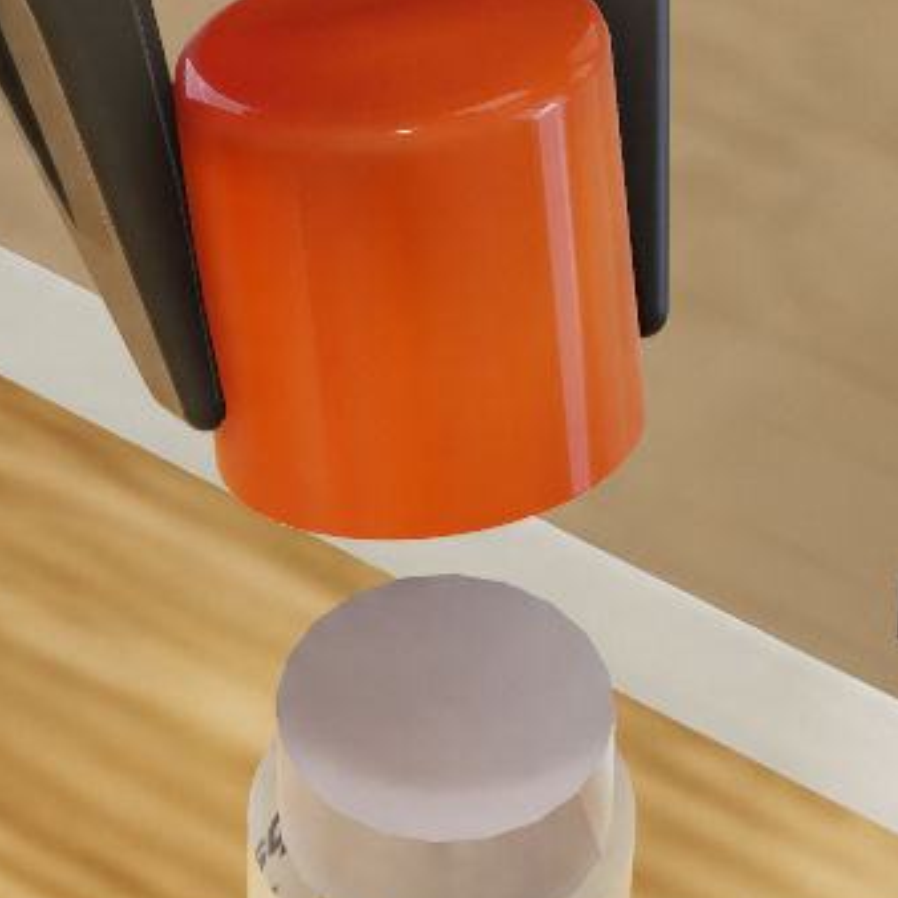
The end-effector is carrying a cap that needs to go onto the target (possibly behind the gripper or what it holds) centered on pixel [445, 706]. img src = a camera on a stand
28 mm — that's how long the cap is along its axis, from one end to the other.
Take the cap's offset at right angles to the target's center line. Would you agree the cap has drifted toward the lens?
No
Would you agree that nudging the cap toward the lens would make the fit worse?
No
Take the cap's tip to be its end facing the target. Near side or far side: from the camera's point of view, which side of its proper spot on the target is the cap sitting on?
Far side
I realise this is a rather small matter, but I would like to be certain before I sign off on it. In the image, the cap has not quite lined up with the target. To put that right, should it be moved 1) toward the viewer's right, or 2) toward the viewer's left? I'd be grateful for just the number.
1
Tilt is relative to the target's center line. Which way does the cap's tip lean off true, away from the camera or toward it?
Toward
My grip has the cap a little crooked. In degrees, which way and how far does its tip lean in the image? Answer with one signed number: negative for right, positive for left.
-7°
